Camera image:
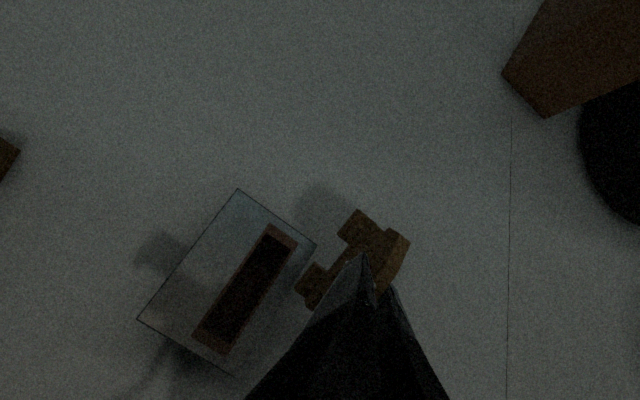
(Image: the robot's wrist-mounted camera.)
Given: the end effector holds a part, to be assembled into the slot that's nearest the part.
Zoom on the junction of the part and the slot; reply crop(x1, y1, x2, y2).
crop(110, 60, 450, 400)
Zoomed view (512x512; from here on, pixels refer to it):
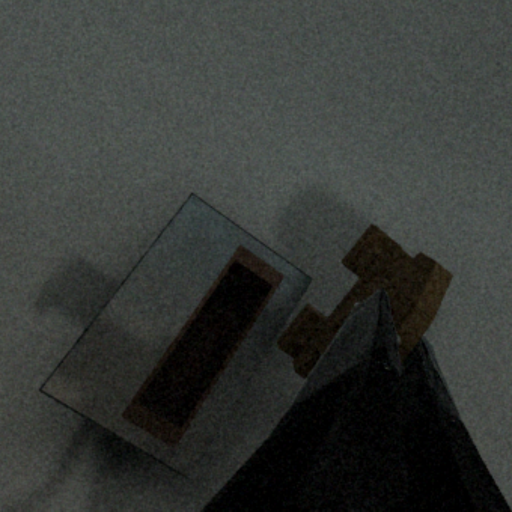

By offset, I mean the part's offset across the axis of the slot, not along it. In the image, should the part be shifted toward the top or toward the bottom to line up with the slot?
Toward the bottom

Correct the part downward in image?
Yes

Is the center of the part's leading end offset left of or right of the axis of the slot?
right

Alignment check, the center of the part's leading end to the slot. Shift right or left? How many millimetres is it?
left, 35 mm
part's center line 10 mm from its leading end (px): (346, 304)
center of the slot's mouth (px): (209, 340)
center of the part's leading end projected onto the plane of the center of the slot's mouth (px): (316, 293)

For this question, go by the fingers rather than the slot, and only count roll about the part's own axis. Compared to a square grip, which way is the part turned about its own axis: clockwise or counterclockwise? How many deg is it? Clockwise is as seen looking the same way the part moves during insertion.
clockwise, 1°
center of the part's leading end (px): (337, 291)

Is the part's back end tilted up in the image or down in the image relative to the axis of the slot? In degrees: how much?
down, 22°

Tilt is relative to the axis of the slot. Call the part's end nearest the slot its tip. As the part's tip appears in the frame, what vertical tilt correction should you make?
Tip tilted down

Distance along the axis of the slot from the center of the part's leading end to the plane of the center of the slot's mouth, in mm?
Can't tell exactly from nearly end-on: probably 7 to 24 mm. A side view would settle it.

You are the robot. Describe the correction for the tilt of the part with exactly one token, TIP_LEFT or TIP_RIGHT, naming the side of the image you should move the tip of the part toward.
TIP_LEFT

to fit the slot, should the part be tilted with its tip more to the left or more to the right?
left
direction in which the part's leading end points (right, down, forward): [-0.22, -0.19, 0.96]
